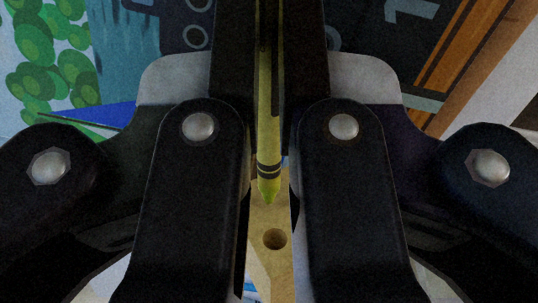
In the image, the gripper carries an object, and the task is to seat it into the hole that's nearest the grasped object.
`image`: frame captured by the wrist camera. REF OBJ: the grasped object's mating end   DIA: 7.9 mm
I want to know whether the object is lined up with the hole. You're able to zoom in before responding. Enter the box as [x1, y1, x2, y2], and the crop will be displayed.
[180, 140, 340, 300]
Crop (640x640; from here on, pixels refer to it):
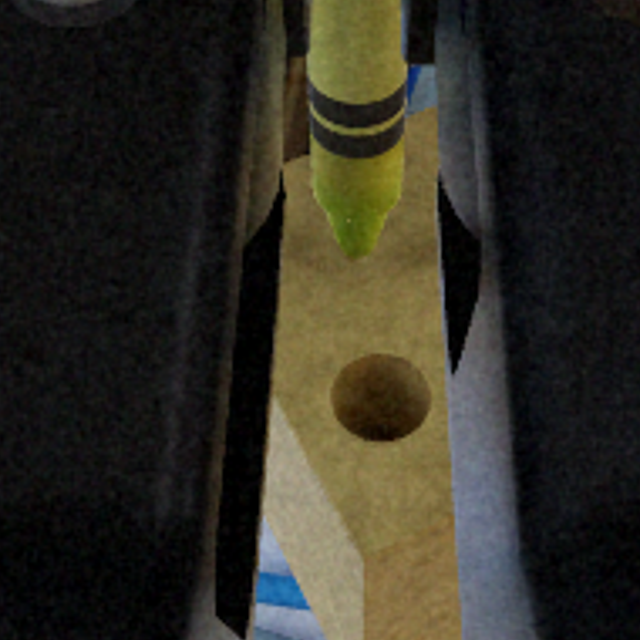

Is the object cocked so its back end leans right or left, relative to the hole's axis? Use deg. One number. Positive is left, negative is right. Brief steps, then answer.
Leading end at (357, 249)
30 mm back along its center line: (357, 14)
If it were straight, that would be at (358, 11)
The difference has a component of 0.2 px left
At about 12.8 px/mm, that's 0.2 / 12.8 = 0.0 mm
Its back end leans asin(0.0 / 30) = 0° that way
Final answer: 0

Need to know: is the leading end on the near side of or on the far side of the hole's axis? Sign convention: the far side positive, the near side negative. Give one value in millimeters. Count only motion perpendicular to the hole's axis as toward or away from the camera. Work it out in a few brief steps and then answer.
Leading end at (357, 249), hole at (380, 396)
Gap along the axis ≈ 2.3 mm
Pushed straight in, it lands at (356, 265)
Its miss has a component of 131.1 px to the far side
Scale that way ≈ 9.26 px/mm
Offset = 131.1 / 9.26 = 14.2 mm
Final answer: 14.2
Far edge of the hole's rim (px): (381, 354)
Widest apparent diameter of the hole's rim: 101 px
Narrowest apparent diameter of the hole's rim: 87 px
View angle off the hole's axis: 32°
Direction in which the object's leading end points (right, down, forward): [0.00, 0.71, 0.70]
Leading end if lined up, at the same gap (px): (381, 382)
